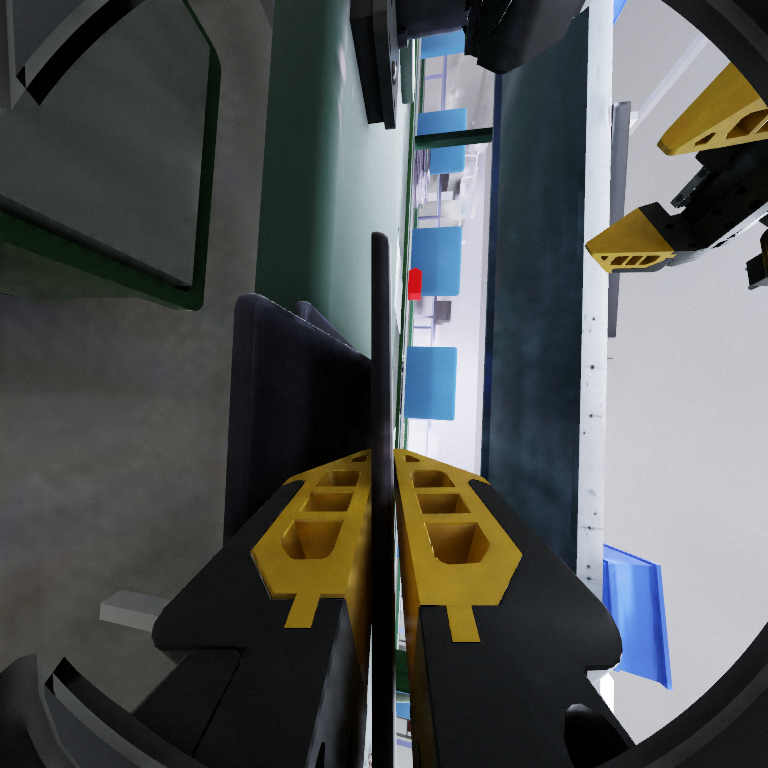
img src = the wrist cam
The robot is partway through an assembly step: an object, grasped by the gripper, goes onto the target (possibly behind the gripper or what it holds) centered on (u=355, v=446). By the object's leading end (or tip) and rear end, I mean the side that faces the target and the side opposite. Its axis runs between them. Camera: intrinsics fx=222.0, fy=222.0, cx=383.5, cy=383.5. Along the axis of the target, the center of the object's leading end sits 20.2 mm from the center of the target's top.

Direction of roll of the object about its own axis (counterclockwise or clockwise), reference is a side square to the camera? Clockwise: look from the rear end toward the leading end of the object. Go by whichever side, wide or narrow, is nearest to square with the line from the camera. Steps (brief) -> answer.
Across its leading end, its midline runs from (380, 338) to (381, 535)
Square to the camera, that would run from (381, 341) to (381, 542)
So it's rolled about 6° counterclockwise
Final answer: Counterclockwise
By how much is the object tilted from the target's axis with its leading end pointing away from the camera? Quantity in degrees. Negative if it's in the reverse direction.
-7
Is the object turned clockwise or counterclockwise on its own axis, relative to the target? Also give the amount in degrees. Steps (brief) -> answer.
Across its leading end, its midline runs from (380, 338) to (381, 535)
Matched to the target, that would run from (380, 335) to (381, 530)
So it's rolled about 5° clockwise
Final answer: Clockwise, 5°
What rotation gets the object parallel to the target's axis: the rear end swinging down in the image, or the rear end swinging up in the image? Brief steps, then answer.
Leading end at (381, 432)
10 mm back along its center line: (393, 432)
If it were straight, that would be at (393, 433)
The difference has a component of 1.1 px up in the image
At about 1.28 px/mm, that's 1.1 / 1.28 = 0.9 mm
Its rear end leans asin(0.9 / 10) = 5° that way, so its leading end points down in the image
Final answer: Down
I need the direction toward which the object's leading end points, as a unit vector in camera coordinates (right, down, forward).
[-1.00, 0.01, 0.01]
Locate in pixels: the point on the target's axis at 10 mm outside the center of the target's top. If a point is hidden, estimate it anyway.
(367, 447)
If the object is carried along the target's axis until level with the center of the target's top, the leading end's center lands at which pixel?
(356, 430)
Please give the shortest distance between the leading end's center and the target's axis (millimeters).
12.6 mm
